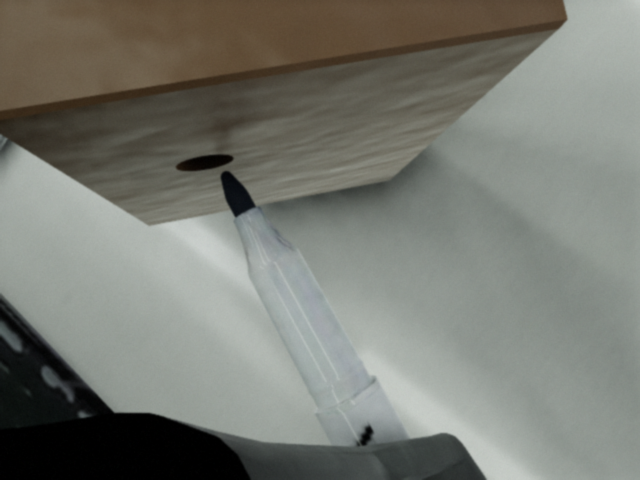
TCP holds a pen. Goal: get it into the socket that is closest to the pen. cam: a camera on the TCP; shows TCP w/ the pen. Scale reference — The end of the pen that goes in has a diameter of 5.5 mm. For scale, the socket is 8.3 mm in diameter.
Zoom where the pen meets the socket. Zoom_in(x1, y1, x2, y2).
zoom_in(130, 110, 380, 360)
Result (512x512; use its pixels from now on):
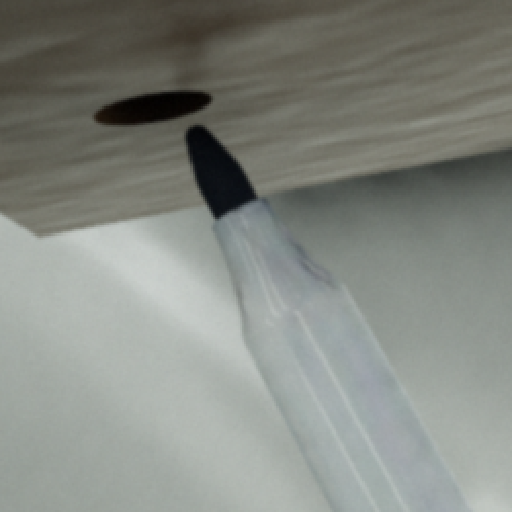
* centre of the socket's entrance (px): (153, 108)
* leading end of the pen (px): (191, 126)
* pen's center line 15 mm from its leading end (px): (294, 314)
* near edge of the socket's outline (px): (149, 94)
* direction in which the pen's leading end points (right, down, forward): [-0.48, -0.87, 0.07]
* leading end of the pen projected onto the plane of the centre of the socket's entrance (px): (187, 101)

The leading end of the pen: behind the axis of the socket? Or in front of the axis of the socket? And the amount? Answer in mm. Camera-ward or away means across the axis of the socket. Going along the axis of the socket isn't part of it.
in front, 0.3 mm

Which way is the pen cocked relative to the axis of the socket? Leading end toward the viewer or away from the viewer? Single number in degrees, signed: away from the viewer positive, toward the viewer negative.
2.6

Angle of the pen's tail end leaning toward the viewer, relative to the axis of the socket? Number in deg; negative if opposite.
2.6

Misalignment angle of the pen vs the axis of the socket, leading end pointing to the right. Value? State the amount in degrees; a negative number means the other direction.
-17.0

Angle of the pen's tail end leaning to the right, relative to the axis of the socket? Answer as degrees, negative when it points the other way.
17.0
